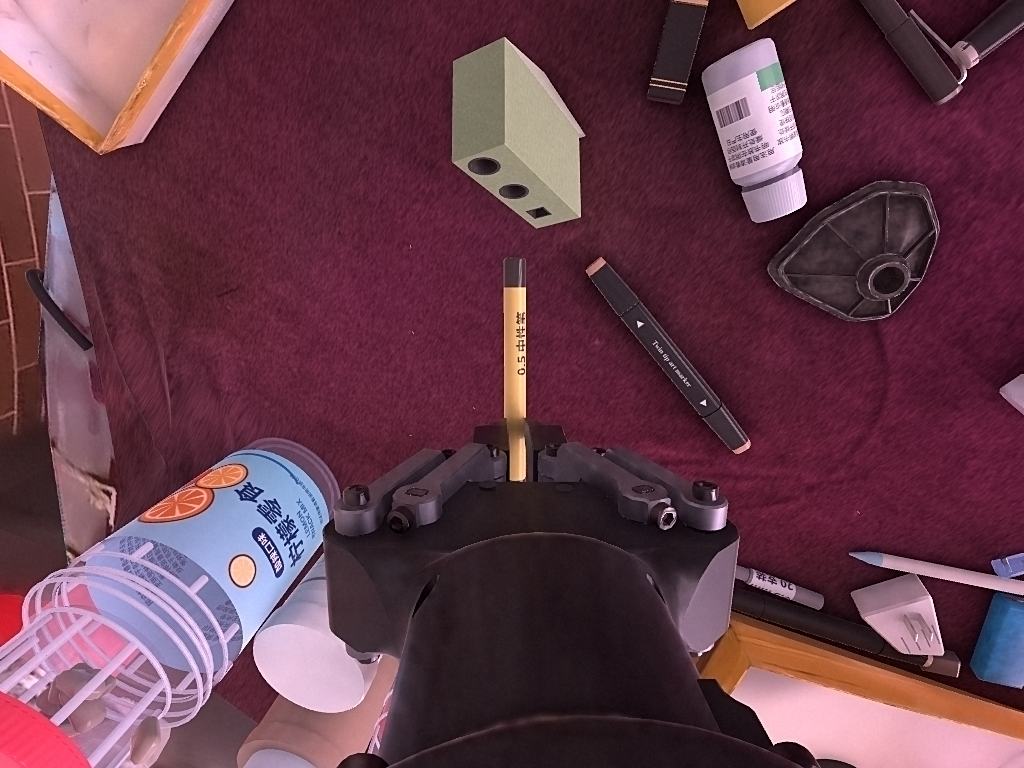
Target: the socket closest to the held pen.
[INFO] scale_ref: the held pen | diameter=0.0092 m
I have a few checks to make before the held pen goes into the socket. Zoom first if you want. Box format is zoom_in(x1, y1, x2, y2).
zoom_in(390, 120, 630, 360)
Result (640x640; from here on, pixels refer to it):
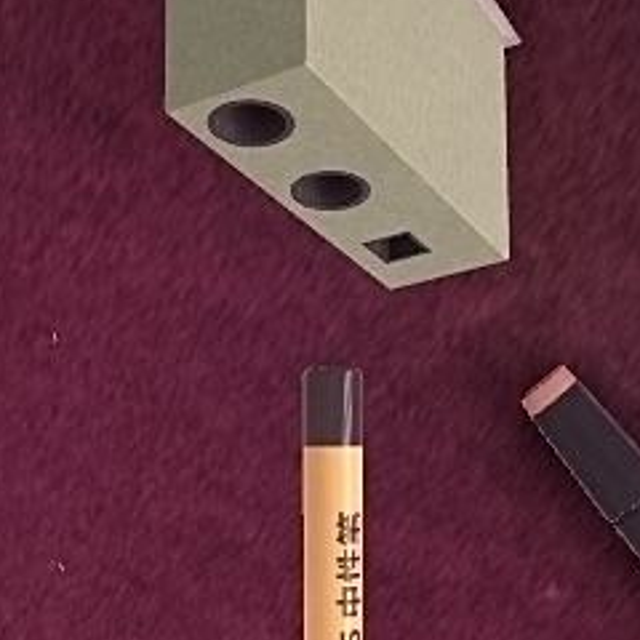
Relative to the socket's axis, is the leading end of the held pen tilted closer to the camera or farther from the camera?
closer
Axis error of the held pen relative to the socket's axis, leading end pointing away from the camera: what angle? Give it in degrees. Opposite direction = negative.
-18
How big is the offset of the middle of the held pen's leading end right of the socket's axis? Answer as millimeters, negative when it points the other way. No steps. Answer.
0.2
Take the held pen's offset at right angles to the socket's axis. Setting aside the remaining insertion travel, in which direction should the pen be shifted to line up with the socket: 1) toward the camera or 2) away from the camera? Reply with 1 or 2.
2
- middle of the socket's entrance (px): (330, 191)
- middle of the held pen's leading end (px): (332, 367)
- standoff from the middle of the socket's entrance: 31.9 mm
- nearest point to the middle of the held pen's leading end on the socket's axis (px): (331, 381)
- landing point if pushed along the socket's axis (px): (331, 173)
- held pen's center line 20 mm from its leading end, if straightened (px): (333, 493)
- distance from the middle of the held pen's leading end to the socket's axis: 5.6 mm
